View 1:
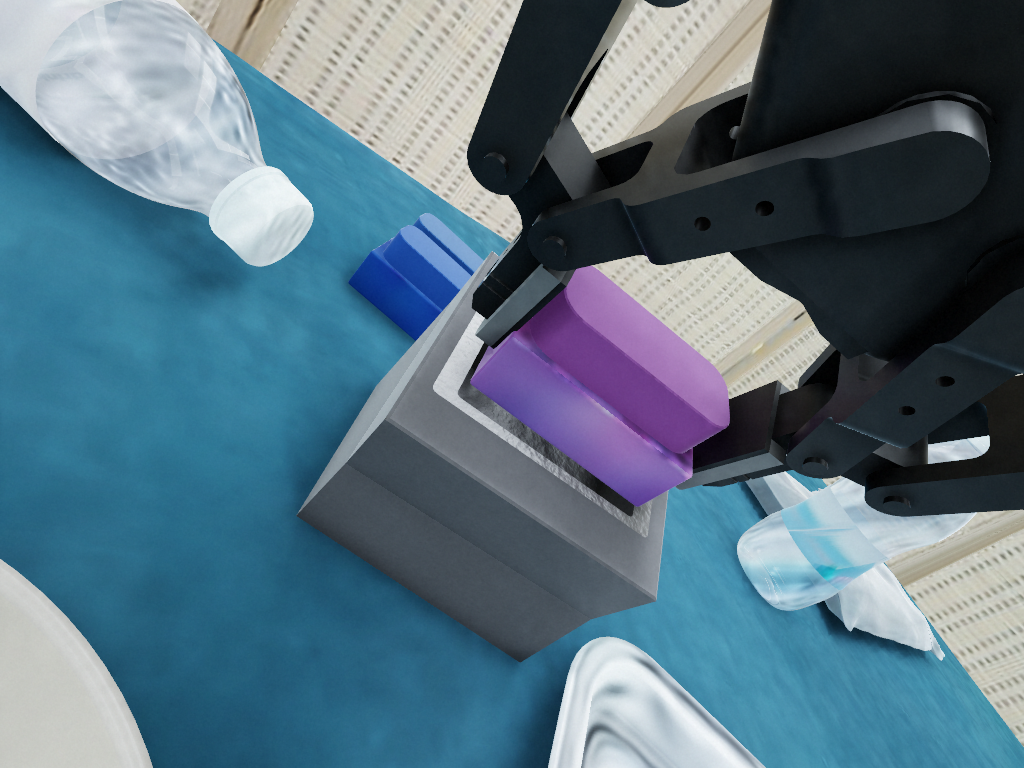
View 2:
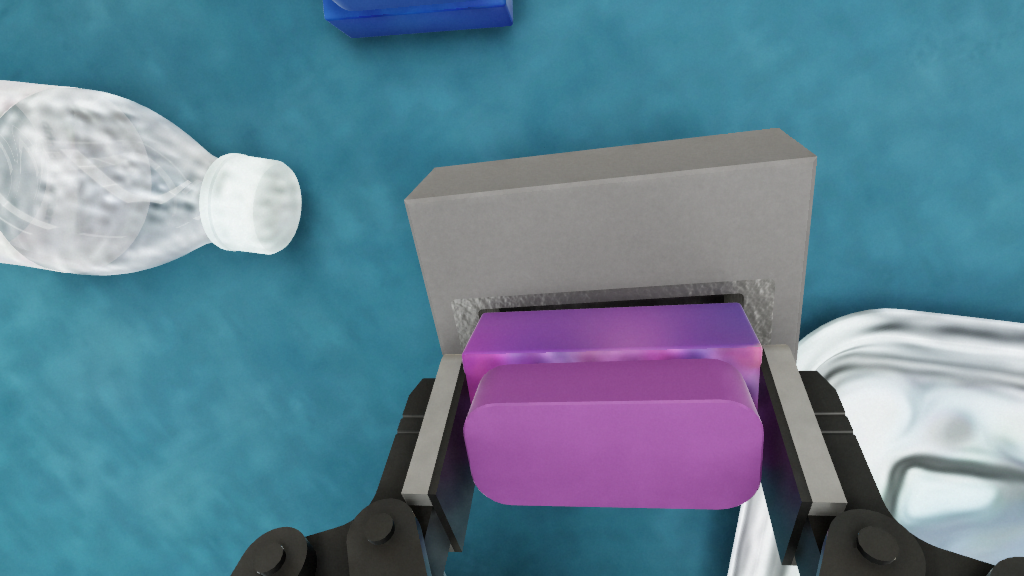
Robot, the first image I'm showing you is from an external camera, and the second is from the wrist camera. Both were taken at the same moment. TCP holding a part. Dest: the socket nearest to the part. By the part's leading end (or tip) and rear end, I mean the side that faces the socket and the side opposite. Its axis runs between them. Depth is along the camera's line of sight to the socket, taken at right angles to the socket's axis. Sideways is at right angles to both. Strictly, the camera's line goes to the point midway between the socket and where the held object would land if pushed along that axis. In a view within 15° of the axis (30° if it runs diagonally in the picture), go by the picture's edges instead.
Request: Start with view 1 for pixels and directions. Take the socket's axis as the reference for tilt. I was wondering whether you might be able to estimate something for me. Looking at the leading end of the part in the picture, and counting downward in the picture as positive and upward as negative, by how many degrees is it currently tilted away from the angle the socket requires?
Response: +2°
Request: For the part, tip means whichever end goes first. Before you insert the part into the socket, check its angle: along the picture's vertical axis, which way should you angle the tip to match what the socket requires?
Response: Up
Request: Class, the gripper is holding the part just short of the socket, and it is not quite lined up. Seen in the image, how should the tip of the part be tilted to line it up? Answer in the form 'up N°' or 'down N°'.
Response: up 2°
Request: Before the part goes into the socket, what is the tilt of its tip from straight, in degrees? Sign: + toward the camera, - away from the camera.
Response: +4°
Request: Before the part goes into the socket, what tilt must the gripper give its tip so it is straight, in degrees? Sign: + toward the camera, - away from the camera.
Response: -4°
